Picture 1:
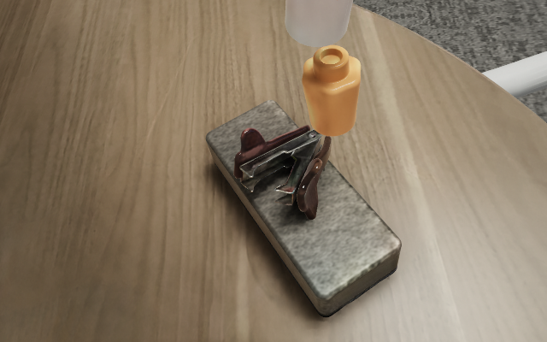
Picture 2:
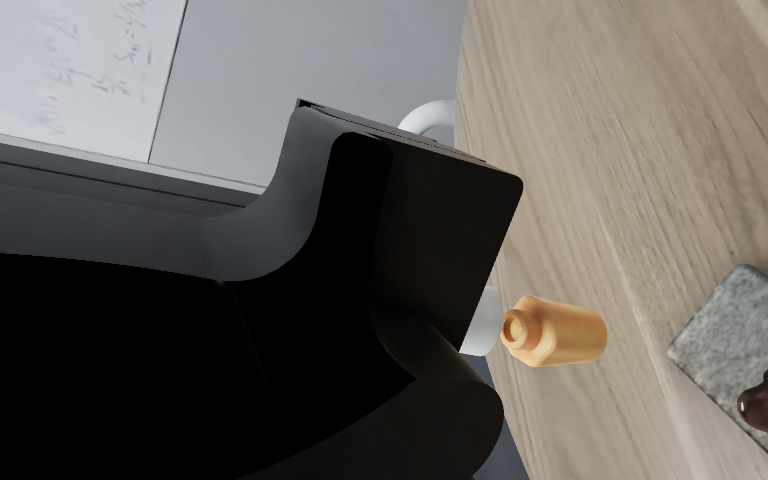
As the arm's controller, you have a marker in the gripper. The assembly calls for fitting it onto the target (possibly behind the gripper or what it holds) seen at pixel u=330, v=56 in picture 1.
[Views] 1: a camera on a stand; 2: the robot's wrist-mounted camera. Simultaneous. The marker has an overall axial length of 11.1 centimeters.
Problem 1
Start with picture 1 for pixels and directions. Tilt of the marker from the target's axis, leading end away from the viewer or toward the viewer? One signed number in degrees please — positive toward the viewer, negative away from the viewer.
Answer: -9
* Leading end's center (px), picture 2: (484, 321)
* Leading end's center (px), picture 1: (316, 23)
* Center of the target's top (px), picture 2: (511, 328)
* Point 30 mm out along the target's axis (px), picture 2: (418, 321)

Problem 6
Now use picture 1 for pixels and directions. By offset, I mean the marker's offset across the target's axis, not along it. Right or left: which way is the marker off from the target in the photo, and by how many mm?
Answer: Left, 3.8 mm

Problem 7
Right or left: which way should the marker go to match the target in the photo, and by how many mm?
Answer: Right, 3.8 mm

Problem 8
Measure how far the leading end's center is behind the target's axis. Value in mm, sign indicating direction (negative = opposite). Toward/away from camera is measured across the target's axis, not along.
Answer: -0.3

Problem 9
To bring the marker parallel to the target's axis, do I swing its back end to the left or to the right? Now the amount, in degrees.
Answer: 8° left

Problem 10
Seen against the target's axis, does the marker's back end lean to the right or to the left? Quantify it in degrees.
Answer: 8° right
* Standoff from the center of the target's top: 12.5 mm
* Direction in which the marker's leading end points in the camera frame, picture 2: [0.93, 0.23, 0.30]
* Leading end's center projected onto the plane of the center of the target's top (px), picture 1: (318, 57)
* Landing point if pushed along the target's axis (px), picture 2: (521, 324)

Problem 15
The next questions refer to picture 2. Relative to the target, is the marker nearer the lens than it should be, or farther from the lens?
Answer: Nearer

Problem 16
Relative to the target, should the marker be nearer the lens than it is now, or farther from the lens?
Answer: Farther
